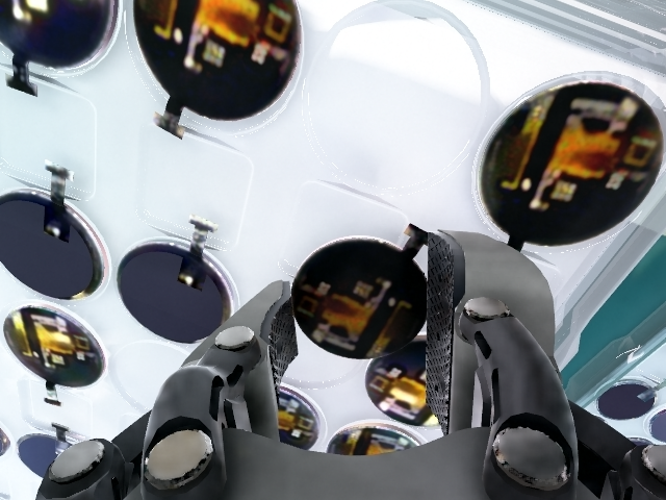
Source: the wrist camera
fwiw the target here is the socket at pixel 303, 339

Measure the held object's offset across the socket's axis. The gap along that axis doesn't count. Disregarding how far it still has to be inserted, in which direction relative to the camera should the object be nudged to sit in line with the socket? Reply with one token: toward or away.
away

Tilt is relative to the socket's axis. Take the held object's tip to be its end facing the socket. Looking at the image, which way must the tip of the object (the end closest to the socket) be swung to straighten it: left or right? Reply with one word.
right

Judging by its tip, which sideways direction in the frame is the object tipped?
Left

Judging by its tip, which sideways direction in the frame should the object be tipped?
Right

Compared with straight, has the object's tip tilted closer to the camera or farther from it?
Farther from the camera.

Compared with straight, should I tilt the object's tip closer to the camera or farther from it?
Closer to the camera.

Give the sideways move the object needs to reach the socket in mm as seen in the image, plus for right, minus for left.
-15.9 mm

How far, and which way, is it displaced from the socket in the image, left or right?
15.9 mm right
